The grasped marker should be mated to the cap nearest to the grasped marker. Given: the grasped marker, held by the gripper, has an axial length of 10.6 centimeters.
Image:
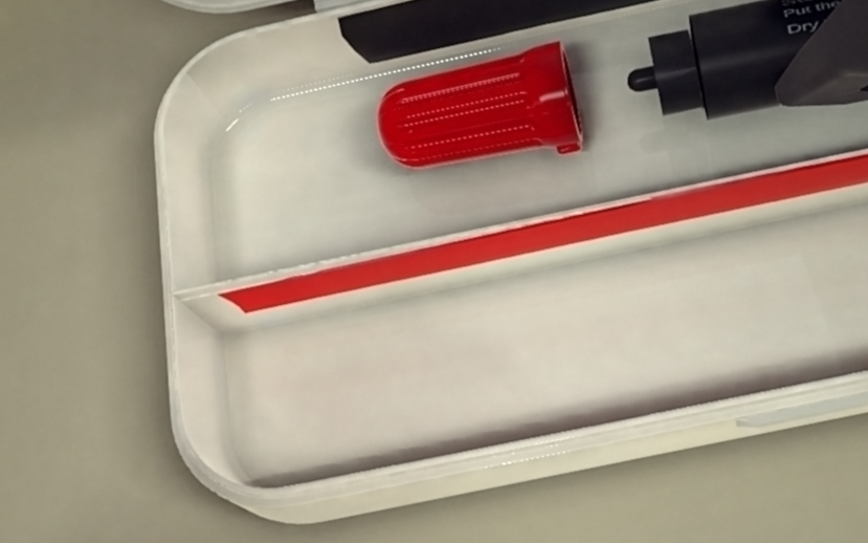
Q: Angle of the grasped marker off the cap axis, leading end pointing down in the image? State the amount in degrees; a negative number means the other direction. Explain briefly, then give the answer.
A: Leading end at (626, 82)
20 mm back along its center line: (741, 60)
If it were straight, that would be at (741, 59)
The difference has a component of 0.9 px down in the image
At about 5.96 px/mm, that's 0.9 / 5.96 = 0.2 mm
Its back end leans asin(0.2 / 20) = 1° that way, so its leading end points up in the image
=> -1
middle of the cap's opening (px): (571, 93)
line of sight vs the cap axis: 87 degrees
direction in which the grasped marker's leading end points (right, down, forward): [-0.98, 0.18, 0.06]
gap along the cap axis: 9.7 mm
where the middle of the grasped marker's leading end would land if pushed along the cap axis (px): (571, 94)
